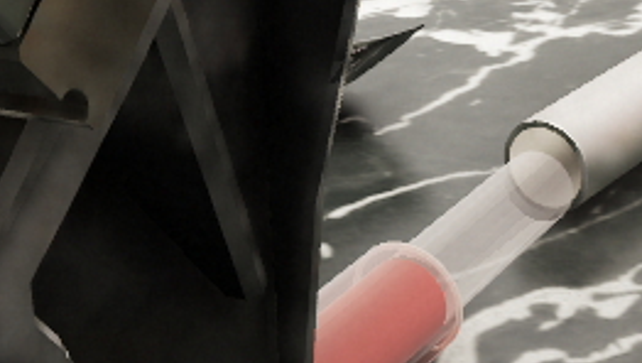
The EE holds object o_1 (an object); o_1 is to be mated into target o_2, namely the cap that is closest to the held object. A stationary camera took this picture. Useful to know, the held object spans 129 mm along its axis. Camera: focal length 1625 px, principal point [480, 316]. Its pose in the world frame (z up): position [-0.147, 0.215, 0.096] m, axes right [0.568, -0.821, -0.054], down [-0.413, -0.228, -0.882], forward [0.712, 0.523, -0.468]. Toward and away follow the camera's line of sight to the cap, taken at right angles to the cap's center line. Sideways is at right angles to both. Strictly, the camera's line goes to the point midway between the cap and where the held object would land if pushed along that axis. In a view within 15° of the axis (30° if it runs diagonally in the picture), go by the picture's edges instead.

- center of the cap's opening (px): [544, 167]
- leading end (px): [538, 186]
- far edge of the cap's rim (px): [517, 185]
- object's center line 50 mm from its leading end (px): [351, 347]
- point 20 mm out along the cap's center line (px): [462, 221]
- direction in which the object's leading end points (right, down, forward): [0.46, -0.43, 0.77]
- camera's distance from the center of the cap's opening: 22.8 cm
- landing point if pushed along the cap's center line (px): [545, 181]
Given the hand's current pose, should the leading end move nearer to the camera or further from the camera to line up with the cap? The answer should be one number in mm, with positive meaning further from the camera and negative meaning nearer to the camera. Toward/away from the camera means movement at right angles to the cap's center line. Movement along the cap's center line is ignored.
-1.2
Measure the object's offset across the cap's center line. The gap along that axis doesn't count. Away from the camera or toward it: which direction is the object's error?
Away from the camera.
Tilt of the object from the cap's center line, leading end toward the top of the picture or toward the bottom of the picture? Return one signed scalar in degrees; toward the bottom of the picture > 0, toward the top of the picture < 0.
-4
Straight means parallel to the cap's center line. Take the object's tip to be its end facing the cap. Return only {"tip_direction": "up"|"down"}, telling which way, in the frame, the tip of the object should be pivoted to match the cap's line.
{"tip_direction": "down"}
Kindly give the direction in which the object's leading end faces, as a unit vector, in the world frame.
[0.99, 0.13, 0.00]
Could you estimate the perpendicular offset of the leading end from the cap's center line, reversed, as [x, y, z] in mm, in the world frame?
[0.0, 0.1, 2.1]
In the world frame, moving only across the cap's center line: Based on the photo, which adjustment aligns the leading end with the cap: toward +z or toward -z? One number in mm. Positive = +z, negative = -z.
+2.1
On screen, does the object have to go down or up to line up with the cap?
Up
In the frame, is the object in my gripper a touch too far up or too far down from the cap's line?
down
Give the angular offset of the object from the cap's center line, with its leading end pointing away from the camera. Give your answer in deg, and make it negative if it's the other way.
+6
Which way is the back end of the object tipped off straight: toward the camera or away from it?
The back end is tipped toward the camera.
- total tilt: 7 degrees
